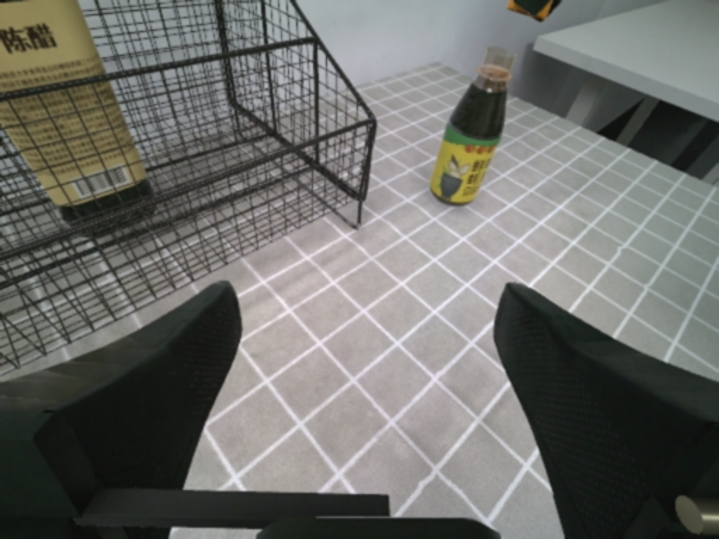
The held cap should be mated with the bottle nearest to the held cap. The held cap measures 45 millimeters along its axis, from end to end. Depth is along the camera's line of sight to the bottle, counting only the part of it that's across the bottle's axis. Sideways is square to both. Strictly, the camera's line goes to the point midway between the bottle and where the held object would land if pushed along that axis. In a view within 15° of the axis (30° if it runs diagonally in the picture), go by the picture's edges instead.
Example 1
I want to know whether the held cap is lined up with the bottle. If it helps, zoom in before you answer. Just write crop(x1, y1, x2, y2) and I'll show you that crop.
crop(440, 0, 590, 150)
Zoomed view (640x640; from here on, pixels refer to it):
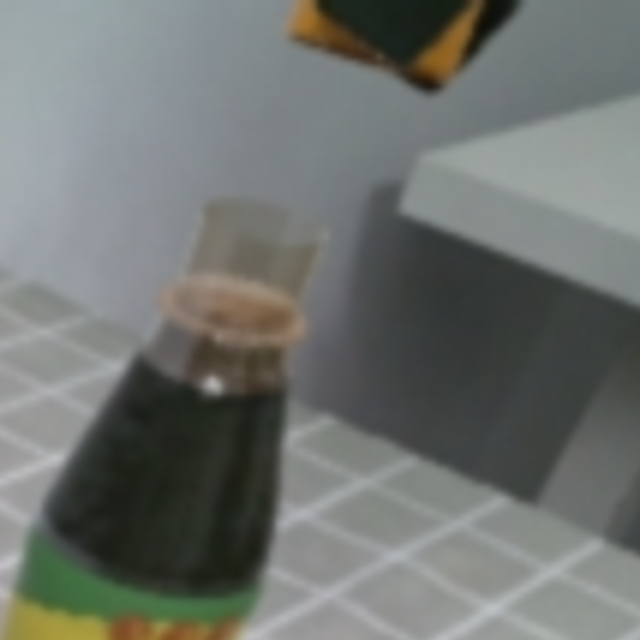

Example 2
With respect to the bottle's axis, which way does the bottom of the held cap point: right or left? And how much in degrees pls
3° left

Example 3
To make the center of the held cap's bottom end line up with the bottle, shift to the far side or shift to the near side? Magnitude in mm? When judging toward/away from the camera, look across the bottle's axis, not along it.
Hard to tell from this view: probably between 7 mm to the near side and 8 mm to the far side. I'd look again from closer, or from another side.

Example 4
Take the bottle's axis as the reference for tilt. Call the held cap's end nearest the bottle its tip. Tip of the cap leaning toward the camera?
Yes

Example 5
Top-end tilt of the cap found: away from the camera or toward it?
The top end is tilted 14° away from the camera.

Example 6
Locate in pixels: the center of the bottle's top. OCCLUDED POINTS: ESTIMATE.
(237, 297)

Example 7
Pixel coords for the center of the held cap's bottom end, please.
(365, 58)

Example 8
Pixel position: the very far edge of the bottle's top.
(245, 277)

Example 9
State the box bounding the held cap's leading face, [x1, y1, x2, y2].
[282, 34, 450, 82]

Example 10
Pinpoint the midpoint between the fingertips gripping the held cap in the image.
(373, 44)

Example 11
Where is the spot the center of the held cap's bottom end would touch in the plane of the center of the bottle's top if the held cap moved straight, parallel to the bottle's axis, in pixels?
(272, 309)
